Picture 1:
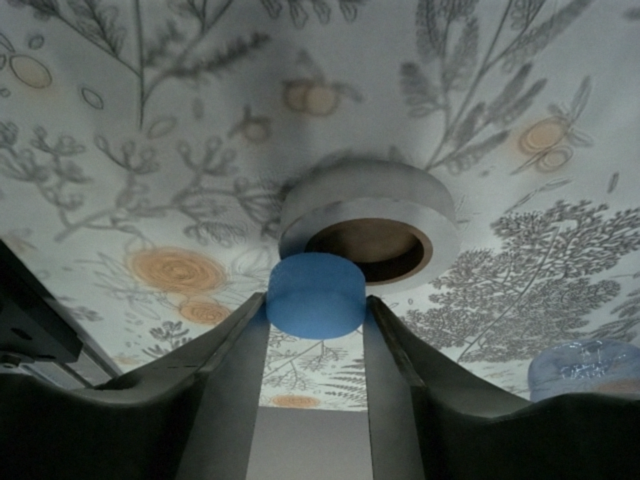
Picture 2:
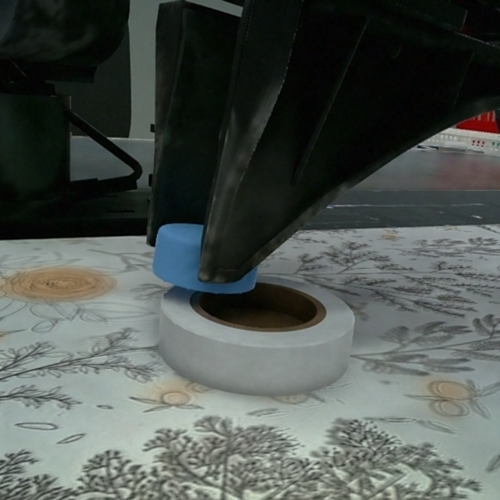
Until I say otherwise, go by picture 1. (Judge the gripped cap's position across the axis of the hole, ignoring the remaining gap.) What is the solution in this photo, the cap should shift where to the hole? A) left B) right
B
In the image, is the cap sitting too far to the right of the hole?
No
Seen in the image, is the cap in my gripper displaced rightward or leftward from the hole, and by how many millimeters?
Leftward, 17 mm
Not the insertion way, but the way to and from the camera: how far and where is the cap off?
10 mm too far from the camera
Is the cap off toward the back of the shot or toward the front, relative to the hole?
Toward the back
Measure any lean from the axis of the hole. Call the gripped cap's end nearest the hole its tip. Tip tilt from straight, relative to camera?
7° away from the camera.
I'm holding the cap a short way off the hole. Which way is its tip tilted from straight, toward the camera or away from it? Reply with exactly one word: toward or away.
away
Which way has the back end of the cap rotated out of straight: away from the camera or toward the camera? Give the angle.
Toward the camera, 7°
